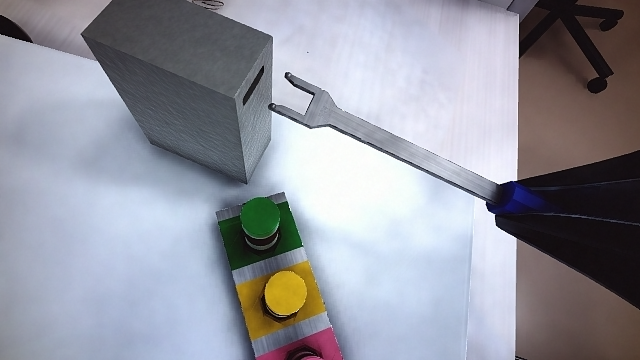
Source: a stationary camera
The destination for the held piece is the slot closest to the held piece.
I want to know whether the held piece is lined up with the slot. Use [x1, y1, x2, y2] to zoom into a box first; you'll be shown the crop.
[240, 0, 450, 210]
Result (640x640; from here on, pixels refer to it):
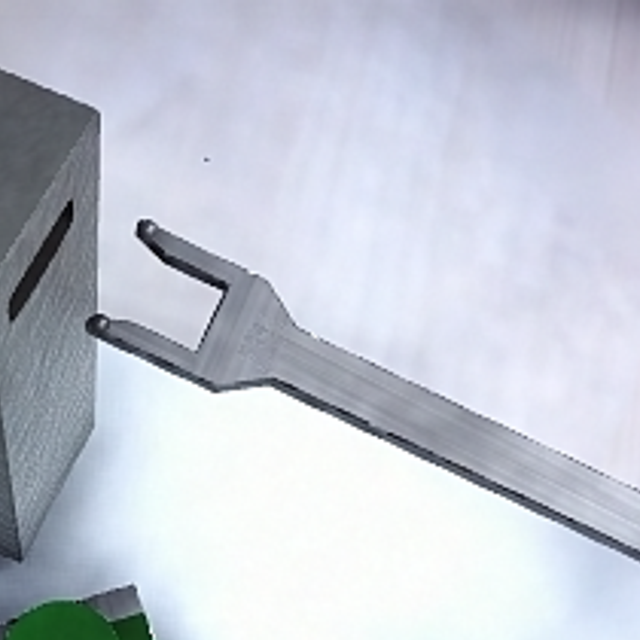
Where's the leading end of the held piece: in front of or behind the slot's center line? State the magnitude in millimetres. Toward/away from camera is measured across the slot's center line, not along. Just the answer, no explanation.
in front, 1.1 mm
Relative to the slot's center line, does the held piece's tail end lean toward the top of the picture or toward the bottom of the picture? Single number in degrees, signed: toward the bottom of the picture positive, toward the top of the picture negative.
2.7
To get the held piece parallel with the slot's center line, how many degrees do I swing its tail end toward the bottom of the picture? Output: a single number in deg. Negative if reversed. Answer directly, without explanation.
-2.7
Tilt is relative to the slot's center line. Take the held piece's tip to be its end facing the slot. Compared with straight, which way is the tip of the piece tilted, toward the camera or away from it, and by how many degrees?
Toward the camera, 4.6°
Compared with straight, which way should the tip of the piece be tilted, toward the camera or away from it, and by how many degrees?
Away from the camera, 4.6°
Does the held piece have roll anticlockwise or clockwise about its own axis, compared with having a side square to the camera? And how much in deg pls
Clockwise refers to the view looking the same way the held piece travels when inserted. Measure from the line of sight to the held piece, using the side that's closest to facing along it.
clockwise, 24.5°
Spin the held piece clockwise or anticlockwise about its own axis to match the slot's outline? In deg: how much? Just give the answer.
clockwise, 9.2°
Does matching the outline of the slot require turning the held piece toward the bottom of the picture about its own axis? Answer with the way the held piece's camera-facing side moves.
no
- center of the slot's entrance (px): (41, 261)
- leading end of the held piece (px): (112, 273)
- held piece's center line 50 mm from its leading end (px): (466, 441)
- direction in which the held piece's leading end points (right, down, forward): [-0.91, -0.42, -0.06]
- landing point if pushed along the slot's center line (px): (45, 244)
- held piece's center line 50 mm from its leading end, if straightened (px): (479, 426)
